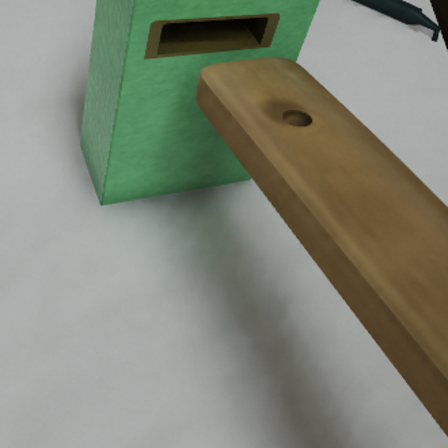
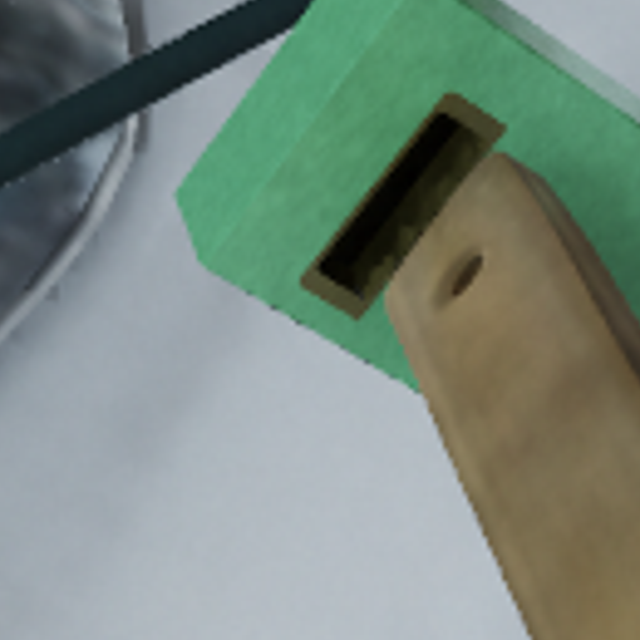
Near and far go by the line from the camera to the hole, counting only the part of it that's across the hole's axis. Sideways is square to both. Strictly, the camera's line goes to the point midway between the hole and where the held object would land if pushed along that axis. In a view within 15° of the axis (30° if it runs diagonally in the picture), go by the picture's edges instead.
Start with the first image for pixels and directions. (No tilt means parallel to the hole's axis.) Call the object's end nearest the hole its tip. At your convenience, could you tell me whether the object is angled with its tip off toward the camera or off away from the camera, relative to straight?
Away

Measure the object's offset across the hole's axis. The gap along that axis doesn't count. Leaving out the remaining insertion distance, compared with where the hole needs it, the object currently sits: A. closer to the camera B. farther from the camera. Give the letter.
B

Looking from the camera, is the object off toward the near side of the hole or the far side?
Far side

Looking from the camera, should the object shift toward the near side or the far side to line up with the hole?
Near side

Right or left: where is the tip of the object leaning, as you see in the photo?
left
